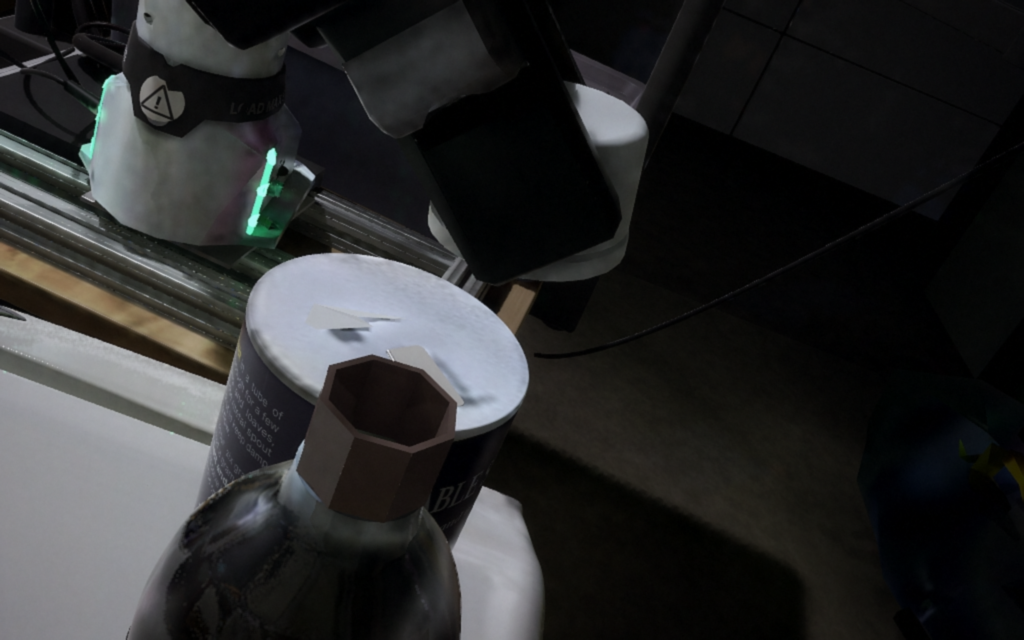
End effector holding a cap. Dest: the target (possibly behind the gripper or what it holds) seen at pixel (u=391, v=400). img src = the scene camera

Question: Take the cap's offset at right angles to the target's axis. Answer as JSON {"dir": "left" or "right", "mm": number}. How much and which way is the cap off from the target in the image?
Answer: {"dir": "right", "mm": 10.3}
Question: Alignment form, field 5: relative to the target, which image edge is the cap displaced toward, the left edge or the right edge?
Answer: Right edge
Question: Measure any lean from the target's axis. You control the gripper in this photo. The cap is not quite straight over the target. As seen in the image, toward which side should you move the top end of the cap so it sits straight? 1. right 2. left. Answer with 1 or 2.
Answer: 1
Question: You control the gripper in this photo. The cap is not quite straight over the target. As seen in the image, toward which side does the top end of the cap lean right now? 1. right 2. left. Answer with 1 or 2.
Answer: 2
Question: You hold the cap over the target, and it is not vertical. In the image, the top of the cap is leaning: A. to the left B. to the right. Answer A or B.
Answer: A
